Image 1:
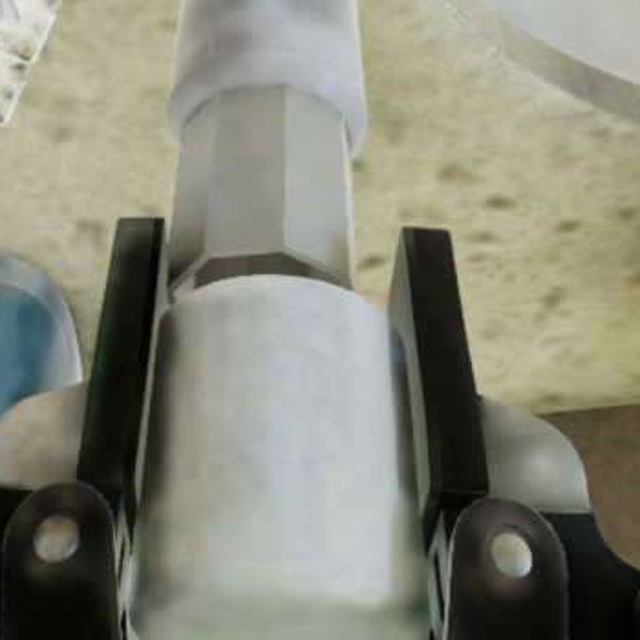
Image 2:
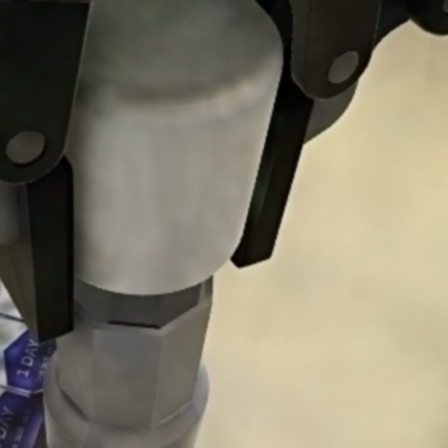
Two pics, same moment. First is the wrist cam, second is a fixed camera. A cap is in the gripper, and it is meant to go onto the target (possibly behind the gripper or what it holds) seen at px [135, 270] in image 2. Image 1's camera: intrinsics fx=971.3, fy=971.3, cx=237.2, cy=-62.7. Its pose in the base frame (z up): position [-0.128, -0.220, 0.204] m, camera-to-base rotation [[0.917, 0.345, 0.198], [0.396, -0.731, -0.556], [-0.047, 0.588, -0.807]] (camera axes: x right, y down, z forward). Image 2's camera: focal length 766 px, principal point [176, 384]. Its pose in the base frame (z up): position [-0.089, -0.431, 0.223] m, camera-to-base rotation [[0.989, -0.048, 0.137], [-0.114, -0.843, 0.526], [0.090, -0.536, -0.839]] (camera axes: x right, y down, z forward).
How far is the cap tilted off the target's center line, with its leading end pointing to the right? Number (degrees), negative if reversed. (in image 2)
-0.1
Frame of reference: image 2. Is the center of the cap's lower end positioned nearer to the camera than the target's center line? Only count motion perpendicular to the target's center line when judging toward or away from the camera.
No
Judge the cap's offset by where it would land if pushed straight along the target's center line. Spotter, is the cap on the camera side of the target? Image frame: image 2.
No
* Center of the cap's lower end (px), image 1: [278, 339]
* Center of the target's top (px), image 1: [261, 306]
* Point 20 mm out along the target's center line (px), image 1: [257, 439]
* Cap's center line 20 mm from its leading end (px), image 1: [275, 487]
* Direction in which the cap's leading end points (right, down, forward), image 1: [0.05, -0.60, 0.80]
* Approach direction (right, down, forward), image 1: [0.05, -0.59, 0.81]
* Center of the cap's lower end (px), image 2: [140, 222]
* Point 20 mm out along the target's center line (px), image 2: [141, 185]
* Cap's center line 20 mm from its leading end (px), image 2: [147, 129]
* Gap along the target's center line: 7.5 mm
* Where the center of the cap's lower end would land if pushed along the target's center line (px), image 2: [138, 252]
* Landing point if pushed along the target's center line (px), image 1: [279, 292]
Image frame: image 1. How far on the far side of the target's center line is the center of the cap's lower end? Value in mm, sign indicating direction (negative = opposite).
-3.6
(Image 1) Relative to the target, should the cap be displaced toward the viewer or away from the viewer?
Away from the viewer
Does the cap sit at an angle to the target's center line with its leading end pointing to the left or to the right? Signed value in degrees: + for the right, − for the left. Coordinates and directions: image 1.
0.4
